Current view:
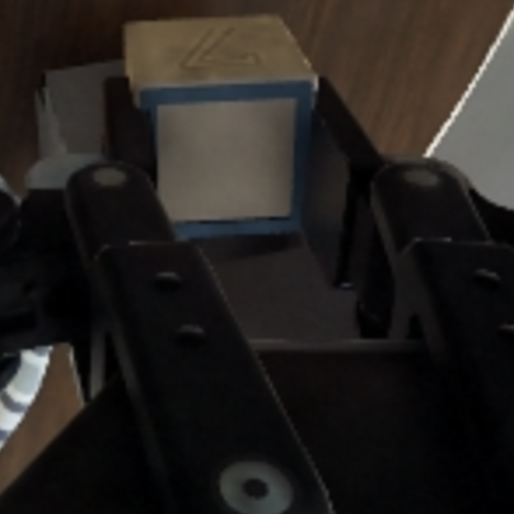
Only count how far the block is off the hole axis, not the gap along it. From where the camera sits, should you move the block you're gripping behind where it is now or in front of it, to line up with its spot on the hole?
Behind

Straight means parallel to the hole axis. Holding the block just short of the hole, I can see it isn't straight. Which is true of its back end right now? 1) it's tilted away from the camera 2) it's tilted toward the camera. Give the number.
1

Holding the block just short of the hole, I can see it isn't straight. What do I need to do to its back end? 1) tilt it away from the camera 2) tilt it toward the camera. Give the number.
2

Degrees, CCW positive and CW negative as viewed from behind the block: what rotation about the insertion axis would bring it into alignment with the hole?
9°
